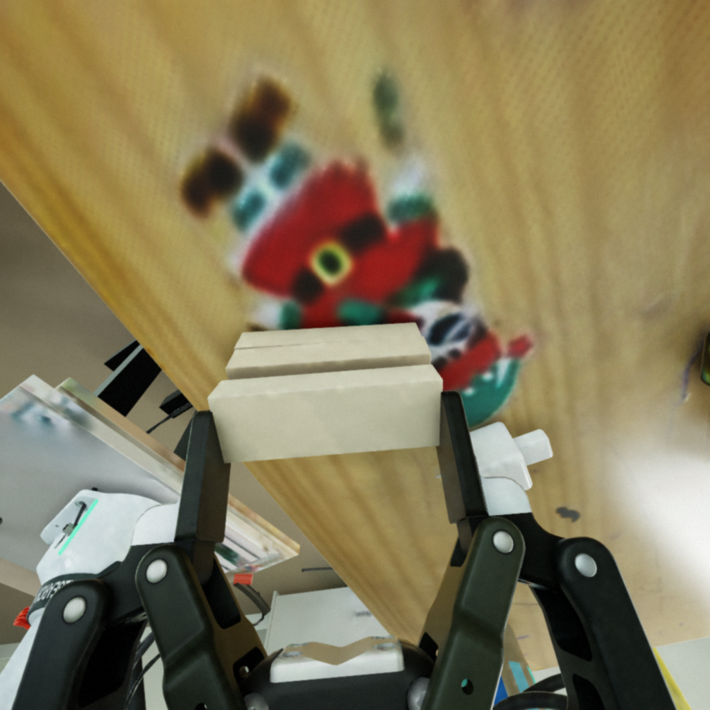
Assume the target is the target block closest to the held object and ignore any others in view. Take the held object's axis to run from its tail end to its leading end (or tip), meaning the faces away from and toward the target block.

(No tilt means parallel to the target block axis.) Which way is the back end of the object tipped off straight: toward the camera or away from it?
The back end is tipped toward the camera.

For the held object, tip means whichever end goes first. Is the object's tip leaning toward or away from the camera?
It's leaning away from the camera.

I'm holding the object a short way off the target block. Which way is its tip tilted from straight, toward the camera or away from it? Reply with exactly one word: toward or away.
away

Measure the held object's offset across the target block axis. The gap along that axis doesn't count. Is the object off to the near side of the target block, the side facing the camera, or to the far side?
far

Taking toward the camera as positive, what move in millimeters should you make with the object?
2 mm
